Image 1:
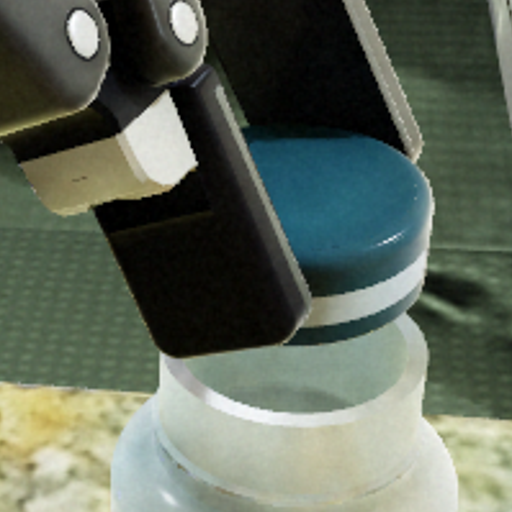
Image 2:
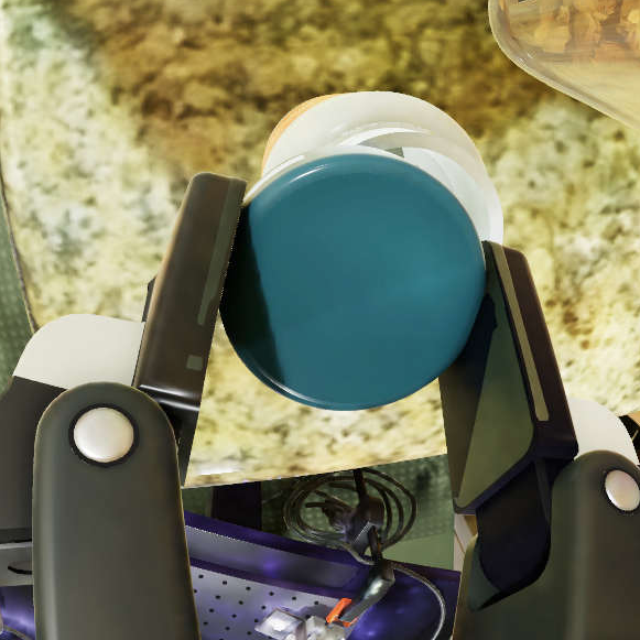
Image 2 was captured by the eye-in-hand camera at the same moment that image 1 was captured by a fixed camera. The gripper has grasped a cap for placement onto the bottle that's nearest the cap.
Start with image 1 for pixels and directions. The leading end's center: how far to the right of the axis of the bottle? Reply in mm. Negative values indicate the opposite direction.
-2.2

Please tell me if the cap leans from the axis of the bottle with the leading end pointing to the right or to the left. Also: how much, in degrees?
Right, 1°

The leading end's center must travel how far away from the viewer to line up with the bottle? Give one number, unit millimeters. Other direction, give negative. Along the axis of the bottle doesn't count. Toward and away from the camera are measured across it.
-11.3

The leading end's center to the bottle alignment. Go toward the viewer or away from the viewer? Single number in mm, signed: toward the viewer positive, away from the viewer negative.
+11.3
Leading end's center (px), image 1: (281, 269)
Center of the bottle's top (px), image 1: (291, 344)
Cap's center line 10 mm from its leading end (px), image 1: (285, 209)
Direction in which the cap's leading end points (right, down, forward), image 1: [0.10, 0.80, 0.60]
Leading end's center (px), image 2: (344, 265)
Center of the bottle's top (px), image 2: (405, 238)
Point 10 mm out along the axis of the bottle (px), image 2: (420, 253)
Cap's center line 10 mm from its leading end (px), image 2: (353, 286)
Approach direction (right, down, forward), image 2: [-0.16, -0.32, 0.93]
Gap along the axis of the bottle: 5.1 mm
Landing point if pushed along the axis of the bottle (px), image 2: (340, 257)
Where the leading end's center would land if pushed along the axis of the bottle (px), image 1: (279, 298)

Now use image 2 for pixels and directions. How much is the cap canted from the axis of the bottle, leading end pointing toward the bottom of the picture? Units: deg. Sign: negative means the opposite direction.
-1

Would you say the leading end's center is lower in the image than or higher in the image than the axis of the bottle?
Lower

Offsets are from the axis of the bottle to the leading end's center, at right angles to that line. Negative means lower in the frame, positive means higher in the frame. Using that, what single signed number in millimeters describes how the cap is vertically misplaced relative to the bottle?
-2.9 mm
